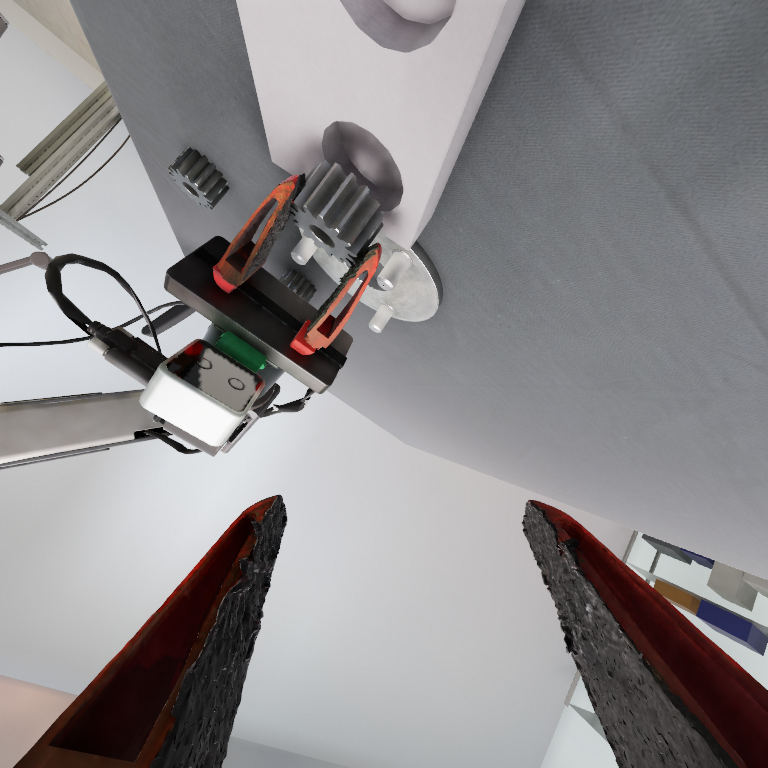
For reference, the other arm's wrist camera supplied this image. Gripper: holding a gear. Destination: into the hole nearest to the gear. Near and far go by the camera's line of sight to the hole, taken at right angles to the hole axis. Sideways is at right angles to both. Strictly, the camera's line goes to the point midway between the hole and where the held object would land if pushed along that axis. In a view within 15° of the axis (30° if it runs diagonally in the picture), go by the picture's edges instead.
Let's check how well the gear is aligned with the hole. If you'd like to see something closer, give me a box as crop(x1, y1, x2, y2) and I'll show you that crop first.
crop(270, 50, 480, 260)
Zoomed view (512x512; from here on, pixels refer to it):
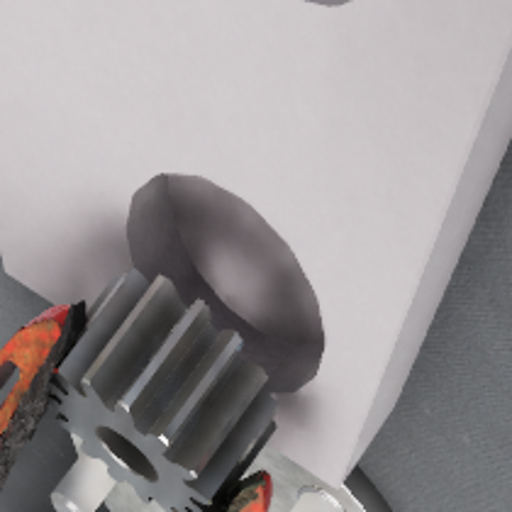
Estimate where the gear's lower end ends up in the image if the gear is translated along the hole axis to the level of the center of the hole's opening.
(217, 331)
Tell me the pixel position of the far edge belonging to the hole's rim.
(185, 348)
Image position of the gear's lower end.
(196, 359)
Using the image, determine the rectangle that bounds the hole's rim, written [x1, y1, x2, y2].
[126, 173, 323, 393]
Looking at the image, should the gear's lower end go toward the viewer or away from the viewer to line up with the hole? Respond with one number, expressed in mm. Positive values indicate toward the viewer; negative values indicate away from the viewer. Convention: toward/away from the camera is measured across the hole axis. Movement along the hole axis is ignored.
10
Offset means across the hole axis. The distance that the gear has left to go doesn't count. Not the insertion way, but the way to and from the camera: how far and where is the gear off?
10 mm too far from the camera
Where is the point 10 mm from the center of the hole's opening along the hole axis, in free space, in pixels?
(197, 331)
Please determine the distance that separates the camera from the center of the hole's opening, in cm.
19.7 cm
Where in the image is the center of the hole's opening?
(224, 295)
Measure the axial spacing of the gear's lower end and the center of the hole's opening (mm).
8 mm
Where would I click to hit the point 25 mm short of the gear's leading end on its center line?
(127, 454)
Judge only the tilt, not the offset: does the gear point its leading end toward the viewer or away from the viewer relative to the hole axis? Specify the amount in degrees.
toward, 8°
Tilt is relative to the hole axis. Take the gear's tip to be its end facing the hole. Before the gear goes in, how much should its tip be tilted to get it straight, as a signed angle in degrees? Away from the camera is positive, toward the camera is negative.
+8°
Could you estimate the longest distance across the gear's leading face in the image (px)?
223 px
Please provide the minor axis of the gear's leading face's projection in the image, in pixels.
88 px
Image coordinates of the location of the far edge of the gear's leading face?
(171, 390)
